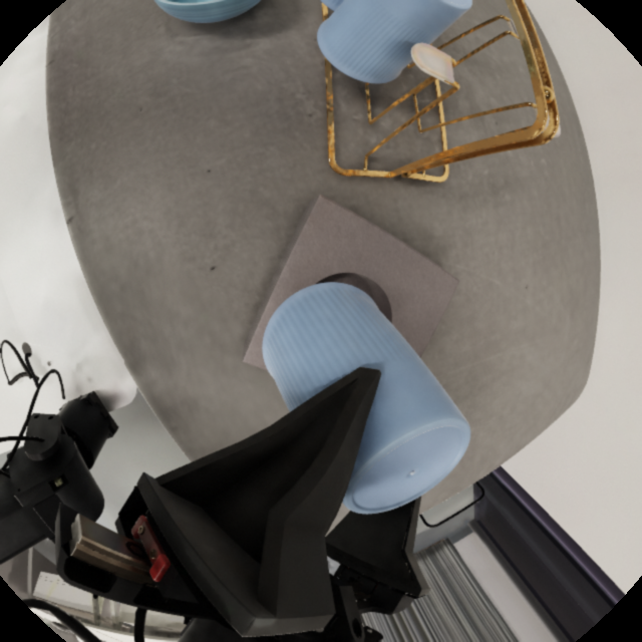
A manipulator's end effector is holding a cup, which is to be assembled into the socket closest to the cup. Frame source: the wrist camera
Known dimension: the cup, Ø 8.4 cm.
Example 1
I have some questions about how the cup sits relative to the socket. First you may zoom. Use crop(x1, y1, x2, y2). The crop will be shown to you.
crop(140, 220, 430, 510)
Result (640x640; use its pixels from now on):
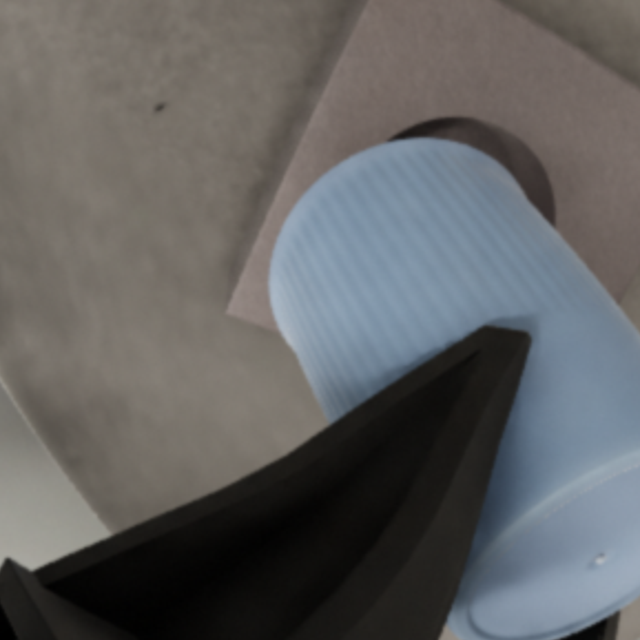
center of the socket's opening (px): (452, 231)
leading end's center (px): (409, 272)
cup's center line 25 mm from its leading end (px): (437, 316)
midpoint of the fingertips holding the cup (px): (564, 429)
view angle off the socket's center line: 25°
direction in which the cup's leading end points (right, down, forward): [-0.29, -0.40, 0.87]
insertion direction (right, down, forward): [-0.22, -0.28, 0.93]
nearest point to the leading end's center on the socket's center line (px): (491, 270)
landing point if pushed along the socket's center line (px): (382, 232)
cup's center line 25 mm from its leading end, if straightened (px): (431, 306)
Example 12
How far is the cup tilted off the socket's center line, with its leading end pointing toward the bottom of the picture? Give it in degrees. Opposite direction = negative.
-7
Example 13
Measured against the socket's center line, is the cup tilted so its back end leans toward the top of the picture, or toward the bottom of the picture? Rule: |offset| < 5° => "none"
down
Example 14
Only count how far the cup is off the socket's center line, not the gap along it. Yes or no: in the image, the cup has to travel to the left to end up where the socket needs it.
No
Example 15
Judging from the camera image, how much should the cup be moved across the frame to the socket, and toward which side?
26.3 mm toward the right
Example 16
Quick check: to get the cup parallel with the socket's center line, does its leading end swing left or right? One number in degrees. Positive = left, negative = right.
-4
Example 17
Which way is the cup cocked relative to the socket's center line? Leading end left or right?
left
